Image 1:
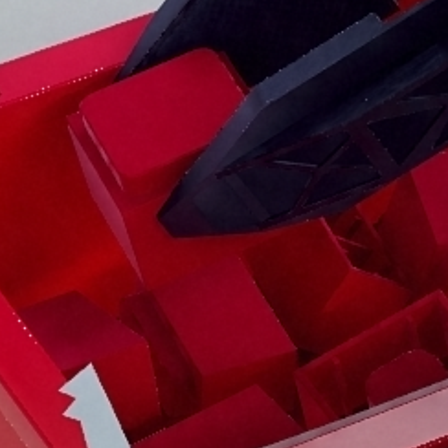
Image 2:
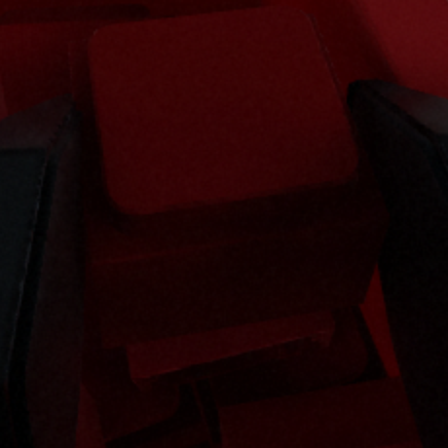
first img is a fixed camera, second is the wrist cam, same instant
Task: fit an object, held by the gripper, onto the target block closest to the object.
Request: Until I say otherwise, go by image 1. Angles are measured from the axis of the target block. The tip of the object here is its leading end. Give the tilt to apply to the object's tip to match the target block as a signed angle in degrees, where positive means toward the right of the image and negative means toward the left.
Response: -14°

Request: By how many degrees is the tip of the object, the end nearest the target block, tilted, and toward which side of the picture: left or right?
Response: 14° to the right

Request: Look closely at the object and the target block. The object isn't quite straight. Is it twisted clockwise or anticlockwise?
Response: clockwise

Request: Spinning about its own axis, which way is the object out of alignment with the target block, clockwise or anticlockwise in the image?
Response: It's out clockwise.

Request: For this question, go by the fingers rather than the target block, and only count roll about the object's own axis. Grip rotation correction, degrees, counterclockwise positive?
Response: -7°

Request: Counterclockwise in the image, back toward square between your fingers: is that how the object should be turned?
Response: No

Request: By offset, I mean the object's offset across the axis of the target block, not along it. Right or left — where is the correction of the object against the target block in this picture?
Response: Right
